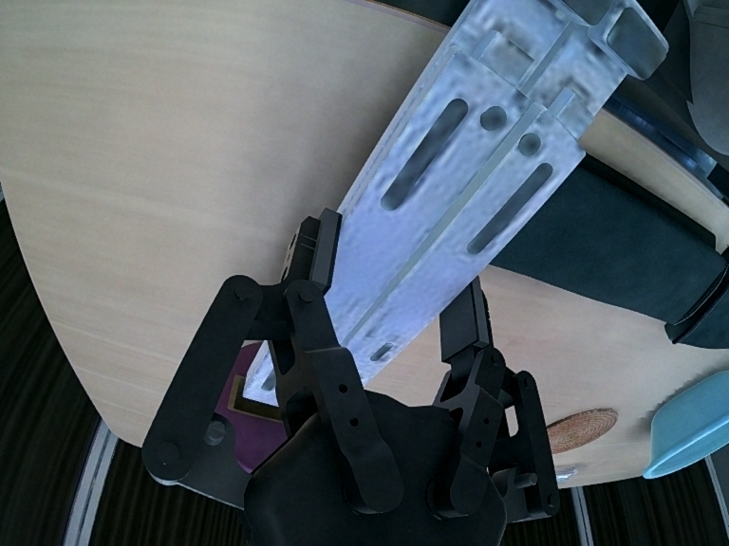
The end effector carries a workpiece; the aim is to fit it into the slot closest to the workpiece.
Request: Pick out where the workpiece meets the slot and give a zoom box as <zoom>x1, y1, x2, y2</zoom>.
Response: <zoom>160, 90, 560, 490</zoom>
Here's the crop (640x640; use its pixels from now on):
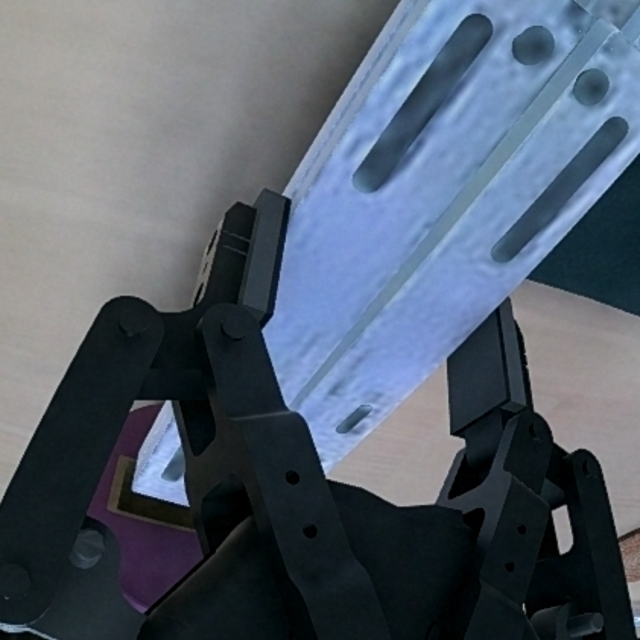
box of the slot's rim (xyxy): [116, 460, 268, 544]
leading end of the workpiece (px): (202, 490)
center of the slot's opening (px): (195, 503)
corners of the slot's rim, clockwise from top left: (127, 460), (268, 495), (265, 544), (116, 510)
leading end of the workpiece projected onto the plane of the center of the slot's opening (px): (197, 500)
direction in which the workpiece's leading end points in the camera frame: [-0.47, 0.64, 0.60]
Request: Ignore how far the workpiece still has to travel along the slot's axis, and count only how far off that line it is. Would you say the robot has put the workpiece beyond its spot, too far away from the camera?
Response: Yes
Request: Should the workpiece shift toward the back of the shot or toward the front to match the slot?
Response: Toward the front
